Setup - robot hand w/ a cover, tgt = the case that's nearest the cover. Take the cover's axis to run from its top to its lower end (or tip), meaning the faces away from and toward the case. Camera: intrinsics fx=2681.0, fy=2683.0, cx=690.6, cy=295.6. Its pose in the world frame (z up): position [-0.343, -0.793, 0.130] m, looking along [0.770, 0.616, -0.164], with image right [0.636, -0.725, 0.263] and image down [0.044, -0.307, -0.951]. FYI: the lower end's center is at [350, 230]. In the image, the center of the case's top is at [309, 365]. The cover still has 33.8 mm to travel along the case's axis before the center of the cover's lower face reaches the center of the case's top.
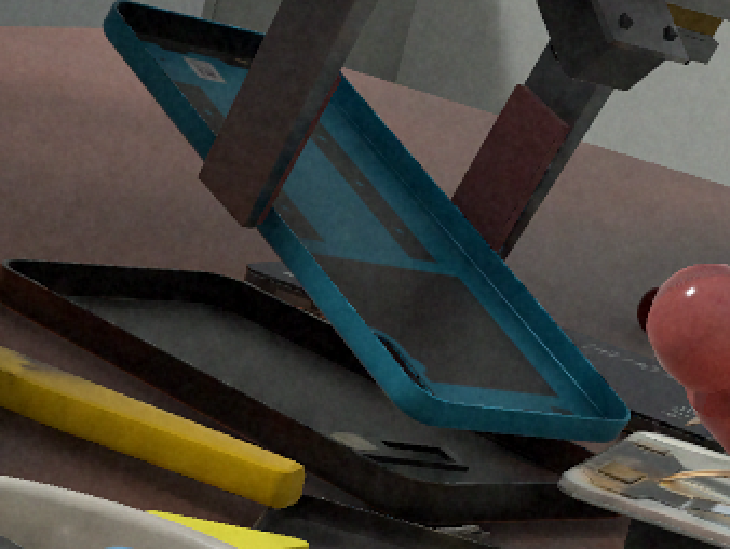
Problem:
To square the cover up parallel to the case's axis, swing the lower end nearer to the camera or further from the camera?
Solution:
Nearer
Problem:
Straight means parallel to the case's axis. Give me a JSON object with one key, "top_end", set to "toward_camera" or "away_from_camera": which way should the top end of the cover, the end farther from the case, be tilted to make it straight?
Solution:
{"top_end": "away_from_camera"}
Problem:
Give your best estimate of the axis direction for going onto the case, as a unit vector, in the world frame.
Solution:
[0.00, 0.00, -1.00]
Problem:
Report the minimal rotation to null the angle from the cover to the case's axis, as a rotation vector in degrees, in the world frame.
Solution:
[-21, -3, 0]
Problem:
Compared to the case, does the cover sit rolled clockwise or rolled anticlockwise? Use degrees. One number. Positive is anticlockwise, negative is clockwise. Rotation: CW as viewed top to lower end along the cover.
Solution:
-1
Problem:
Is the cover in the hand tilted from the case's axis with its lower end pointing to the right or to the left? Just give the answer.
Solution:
Left
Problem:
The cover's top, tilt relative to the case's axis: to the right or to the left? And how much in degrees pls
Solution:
Right, 16 degrees
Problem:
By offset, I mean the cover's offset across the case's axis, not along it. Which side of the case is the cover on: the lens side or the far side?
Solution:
the far side
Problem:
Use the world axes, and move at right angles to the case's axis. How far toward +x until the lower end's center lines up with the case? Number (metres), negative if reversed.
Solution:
-0.0099
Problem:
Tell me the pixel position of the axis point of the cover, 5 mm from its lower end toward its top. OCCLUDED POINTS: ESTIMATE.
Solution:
[359, 214]
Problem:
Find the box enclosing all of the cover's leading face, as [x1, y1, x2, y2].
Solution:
[88, 21, 624, 449]
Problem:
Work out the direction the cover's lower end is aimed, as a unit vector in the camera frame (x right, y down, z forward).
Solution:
[-0.54, 0.78, 0.33]
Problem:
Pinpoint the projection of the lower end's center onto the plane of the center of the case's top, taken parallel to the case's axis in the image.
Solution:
[318, 356]
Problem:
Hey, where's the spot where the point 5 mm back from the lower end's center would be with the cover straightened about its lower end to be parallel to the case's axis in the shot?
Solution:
[354, 211]
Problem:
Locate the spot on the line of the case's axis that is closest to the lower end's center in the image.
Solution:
[341, 237]
